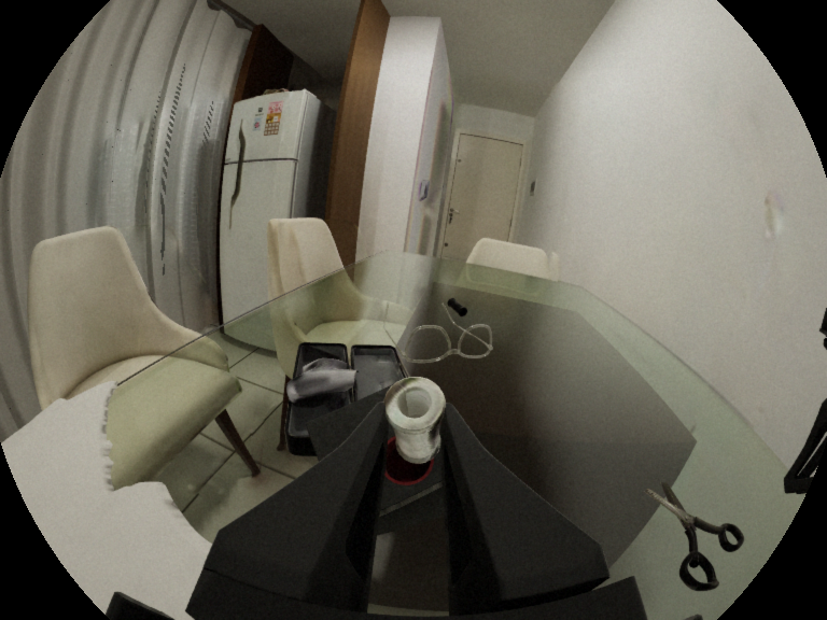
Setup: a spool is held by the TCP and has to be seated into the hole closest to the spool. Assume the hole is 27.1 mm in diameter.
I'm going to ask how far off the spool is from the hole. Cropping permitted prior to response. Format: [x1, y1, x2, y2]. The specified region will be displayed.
[370, 390, 490, 510]
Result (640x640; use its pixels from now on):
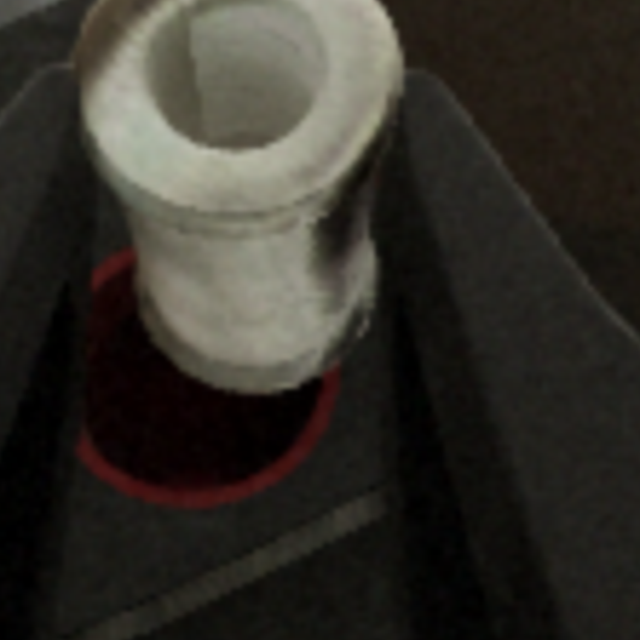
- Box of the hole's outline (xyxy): [61, 247, 322, 490]
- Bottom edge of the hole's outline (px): (190, 491)
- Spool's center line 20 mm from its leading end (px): (247, 216)
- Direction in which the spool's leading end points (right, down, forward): [0.05, 0.66, 0.75]
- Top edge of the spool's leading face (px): (256, 176)
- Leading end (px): (256, 283)

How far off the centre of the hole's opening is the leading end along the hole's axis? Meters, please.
Can't tell exactly from nearly end-on: probably 0.0140 to 0.0330 m. A side view would settle it.
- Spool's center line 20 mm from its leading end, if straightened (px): (247, 220)

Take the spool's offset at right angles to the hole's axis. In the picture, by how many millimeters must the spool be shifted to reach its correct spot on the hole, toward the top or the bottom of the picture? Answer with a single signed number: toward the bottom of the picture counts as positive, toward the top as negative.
+2.8 mm
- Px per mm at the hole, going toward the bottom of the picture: 9.0
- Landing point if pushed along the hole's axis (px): (265, 341)
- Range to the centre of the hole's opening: 17.3 cm
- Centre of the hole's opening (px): (191, 367)
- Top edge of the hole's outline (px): (193, 247)
